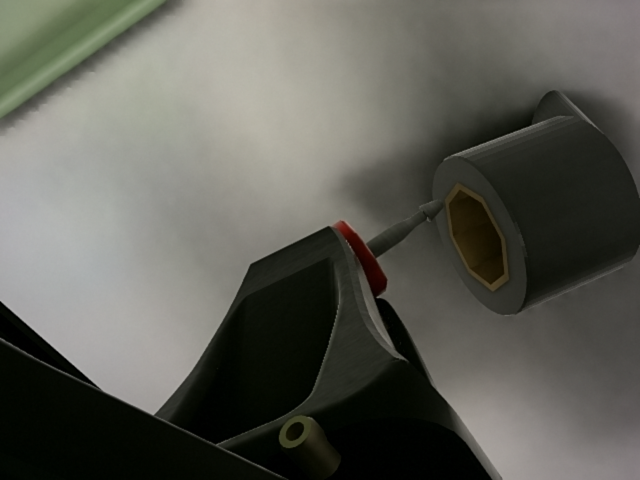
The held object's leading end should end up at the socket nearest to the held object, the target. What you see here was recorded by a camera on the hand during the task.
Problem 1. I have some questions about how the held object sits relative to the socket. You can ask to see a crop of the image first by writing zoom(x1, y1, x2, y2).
zoom(250, 20, 590, 360)
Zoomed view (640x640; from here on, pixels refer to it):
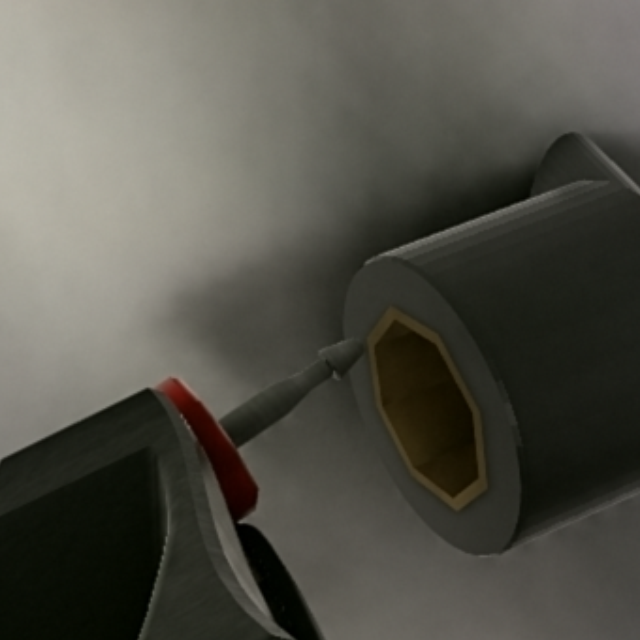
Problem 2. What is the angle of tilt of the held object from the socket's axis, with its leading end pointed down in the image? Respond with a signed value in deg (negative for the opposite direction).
-12
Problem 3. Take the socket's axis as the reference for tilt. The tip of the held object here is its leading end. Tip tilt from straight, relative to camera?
10° toward the camera.
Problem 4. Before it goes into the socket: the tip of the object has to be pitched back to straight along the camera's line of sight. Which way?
Away from the lens
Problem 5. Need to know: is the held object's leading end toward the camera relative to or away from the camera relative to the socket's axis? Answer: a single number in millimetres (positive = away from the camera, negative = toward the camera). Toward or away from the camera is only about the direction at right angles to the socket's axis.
-3.9
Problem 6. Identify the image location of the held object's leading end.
[360, 344]
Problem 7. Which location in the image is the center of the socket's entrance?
[424, 409]
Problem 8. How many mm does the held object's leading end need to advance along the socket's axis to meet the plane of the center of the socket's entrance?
6.0 mm
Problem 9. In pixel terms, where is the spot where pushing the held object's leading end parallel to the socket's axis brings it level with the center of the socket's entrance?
[406, 326]
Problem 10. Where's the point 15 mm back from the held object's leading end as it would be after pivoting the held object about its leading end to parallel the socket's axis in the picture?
[244, 389]
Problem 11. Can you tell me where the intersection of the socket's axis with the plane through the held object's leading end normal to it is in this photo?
[380, 427]
